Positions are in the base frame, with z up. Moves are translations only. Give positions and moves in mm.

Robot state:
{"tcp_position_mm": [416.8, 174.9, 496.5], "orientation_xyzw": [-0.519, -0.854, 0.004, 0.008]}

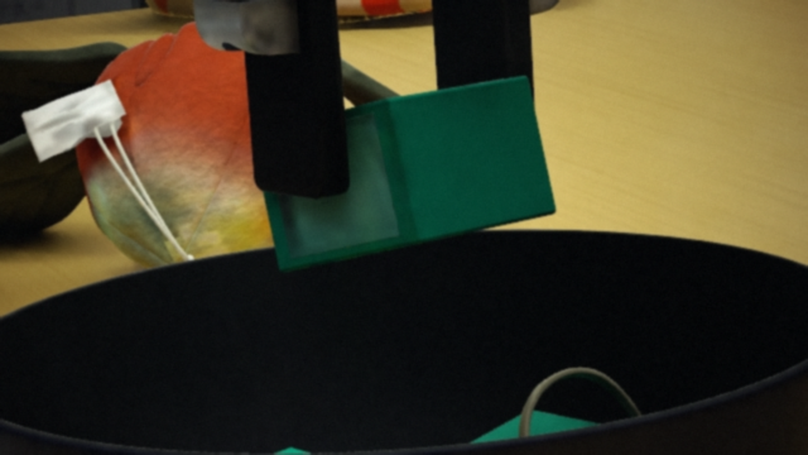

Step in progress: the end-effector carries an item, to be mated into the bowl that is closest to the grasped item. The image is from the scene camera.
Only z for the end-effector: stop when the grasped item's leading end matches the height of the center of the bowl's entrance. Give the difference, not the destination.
[0.0, 0.0, -13.4]
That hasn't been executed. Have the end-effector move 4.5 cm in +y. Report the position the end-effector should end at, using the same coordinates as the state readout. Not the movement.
[416.8, 219.9, 496.5]
